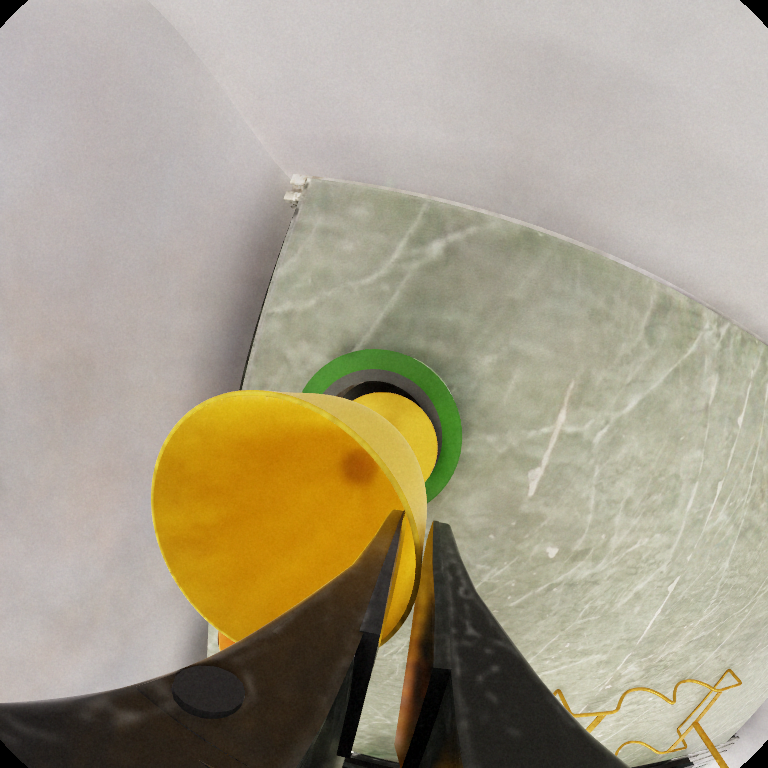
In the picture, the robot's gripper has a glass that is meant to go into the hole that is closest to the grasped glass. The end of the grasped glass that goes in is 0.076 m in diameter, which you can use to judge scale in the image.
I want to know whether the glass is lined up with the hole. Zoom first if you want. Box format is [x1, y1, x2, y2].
[220, 390, 550, 720]
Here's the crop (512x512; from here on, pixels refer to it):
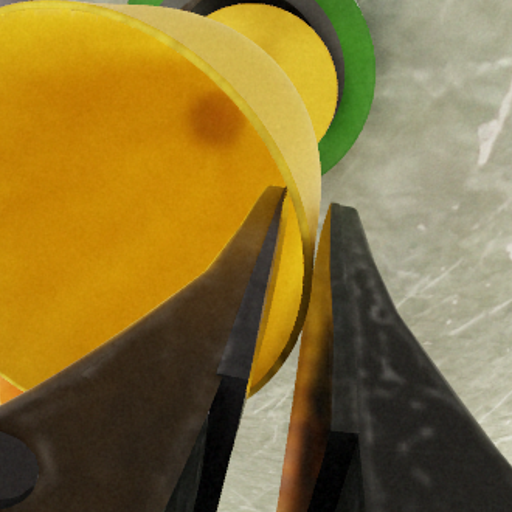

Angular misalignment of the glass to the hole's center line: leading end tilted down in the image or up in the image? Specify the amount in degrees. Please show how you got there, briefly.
Leading end at (252, 88)
50 mm back along its center line: (225, 111)
If it were straight, that would be at (230, 118)
The difference has a component of 6.6 px up in the image
At about 2.66 px/mm, that's 6.6 / 2.66 = 2.5 mm
Its rear end leans asin(2.5 / 50) = 3° that way, so its leading end points down in the image
Final answer: Down, 3 degrees

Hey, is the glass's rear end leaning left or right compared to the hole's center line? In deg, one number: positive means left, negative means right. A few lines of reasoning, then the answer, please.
Leading end at (252, 88)
50 mm back along its center line: (225, 111)
If it were straight, that would be at (230, 118)
The difference has a component of 5.6 px left
At about 2.73 px/mm, that's 5.6 / 2.73 = 2.1 mm
Its rear end leans asin(2.1 / 50) = 2° that way, so its leading end points right
Final answer: +2

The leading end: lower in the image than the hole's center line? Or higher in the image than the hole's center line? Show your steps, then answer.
Leading end at (252, 88), hole at (238, 73)
Gap along the axis ≈ 2.7 mm
Pushed straight in, it lands at (252, 87)
Its miss has a component of 13.1 px down in the image
Scale that way ≈ 2.16 px/mm
Offset = 13.1 / 2.16 = 6.1 mm
Final answer: Lower
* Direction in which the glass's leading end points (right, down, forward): [0.19, 0.00, 0.98]
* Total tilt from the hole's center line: 4 degrees
